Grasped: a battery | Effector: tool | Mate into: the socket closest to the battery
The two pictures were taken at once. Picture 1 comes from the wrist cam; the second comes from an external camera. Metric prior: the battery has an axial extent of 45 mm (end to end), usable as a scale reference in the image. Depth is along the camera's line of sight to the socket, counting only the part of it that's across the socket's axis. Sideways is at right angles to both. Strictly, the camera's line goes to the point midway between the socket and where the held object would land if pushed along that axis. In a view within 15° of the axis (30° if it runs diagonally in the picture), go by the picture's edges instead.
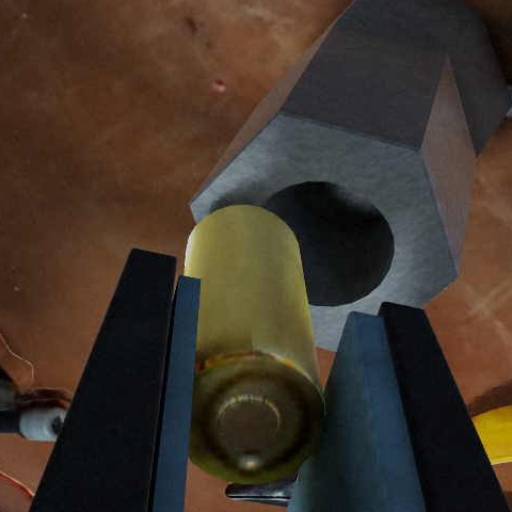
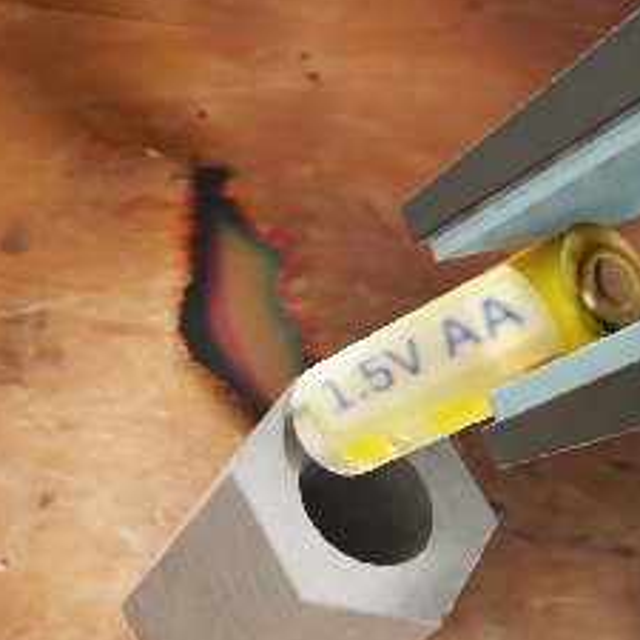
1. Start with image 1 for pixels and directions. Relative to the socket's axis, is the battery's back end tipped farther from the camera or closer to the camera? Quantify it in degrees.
11 deg closer
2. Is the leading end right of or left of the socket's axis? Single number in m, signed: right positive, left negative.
-0.009
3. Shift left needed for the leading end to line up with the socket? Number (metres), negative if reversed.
-0.009
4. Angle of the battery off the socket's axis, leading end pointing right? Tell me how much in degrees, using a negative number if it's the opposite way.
-11
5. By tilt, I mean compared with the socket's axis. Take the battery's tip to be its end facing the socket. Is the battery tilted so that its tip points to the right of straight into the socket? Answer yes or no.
no
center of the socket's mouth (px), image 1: [321, 242]
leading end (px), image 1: [242, 250]
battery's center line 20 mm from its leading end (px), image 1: [244, 312]
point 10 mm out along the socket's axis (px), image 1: [307, 276]
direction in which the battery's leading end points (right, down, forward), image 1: [-0.07, -0.35, 0.93]
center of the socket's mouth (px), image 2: [369, 496]
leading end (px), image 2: [336, 421]
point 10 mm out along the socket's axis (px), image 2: [406, 459]
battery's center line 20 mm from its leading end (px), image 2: [446, 365]
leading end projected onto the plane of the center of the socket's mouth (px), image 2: [321, 437]
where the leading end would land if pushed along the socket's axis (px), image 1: [250, 236]
